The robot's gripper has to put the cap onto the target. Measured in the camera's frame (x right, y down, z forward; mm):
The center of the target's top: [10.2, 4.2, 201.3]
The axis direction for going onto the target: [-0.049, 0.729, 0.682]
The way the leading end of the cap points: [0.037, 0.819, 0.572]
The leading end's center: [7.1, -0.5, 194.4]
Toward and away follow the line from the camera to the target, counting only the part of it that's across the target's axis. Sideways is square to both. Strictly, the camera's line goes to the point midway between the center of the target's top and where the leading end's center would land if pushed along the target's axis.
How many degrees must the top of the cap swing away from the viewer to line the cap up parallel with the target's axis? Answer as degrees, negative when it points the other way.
-8
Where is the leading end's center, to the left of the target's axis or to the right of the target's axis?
Left
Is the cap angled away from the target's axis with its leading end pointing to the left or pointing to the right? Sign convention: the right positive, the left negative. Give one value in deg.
+6
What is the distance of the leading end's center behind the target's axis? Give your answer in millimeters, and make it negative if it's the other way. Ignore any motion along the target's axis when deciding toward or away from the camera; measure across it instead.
-2.2
